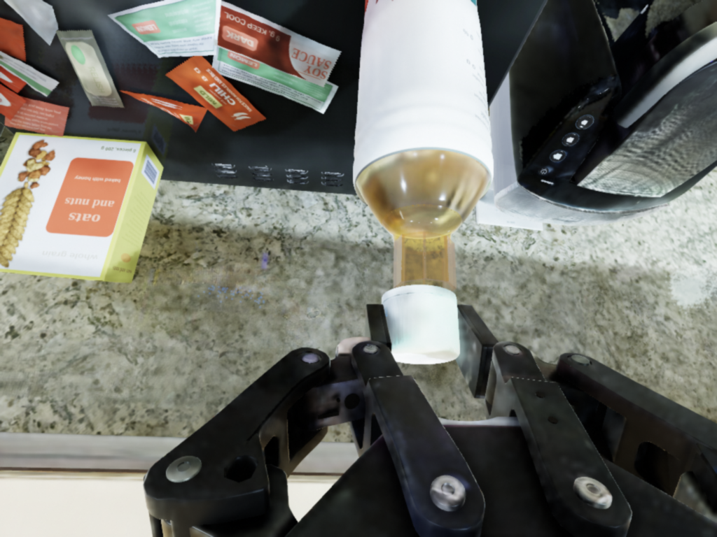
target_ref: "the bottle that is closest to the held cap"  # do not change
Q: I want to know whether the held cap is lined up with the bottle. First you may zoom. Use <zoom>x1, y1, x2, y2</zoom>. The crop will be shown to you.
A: <zoom>360, 240, 500, 380</zoom>
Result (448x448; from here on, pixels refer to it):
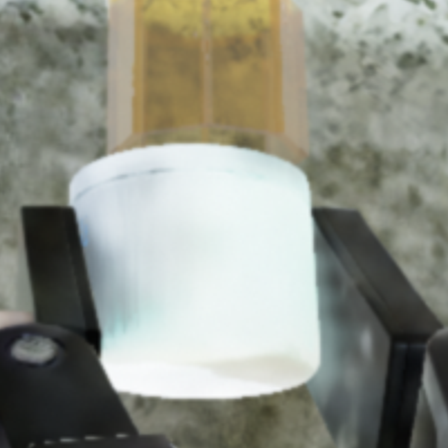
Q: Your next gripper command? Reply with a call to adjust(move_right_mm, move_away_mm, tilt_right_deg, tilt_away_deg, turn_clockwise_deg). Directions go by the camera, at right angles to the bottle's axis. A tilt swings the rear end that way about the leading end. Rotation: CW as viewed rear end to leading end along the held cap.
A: adjust(2.7, 0.2, 0, 6, 0)
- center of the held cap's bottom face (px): [187, 189]
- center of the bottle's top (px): [206, 157]
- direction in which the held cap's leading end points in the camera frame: [0.06, -0.89, 0.45]
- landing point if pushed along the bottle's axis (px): [186, 156]
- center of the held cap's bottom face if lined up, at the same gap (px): [207, 190]
